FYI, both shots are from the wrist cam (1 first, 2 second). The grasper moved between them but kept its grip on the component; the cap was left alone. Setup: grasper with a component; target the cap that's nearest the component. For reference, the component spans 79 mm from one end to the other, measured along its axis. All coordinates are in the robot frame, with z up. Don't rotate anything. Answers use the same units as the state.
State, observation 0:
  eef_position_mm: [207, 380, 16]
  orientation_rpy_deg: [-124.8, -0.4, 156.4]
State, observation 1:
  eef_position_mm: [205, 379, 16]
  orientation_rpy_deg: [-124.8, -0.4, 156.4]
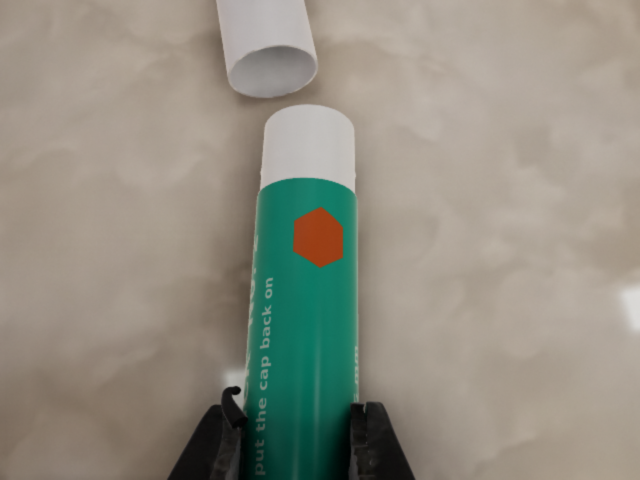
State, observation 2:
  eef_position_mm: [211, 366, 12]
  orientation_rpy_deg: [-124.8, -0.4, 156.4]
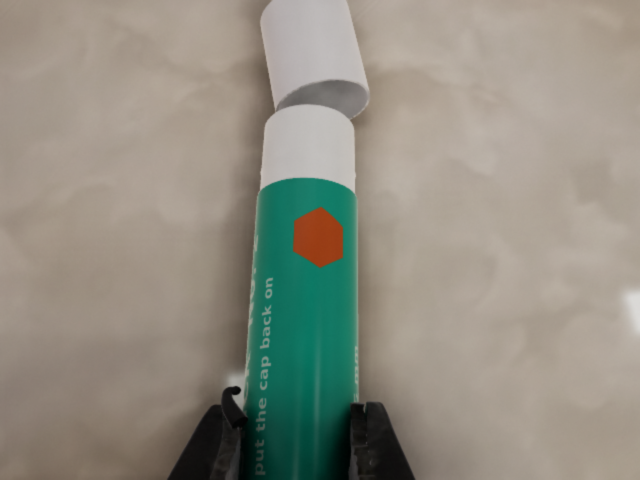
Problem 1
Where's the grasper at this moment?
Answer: [211, 366, 12]

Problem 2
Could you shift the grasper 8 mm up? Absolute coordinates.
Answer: [211, 366, 20]
